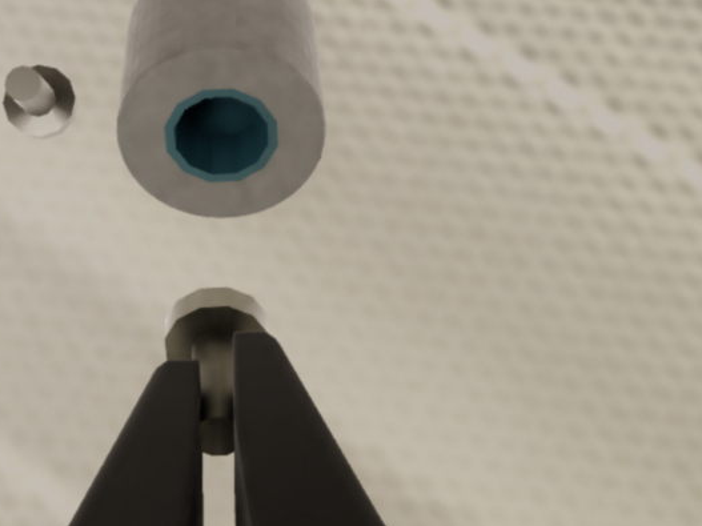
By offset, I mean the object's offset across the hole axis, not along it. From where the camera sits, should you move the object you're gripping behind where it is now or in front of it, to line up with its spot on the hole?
Behind
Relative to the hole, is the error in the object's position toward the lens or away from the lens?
Toward the lens
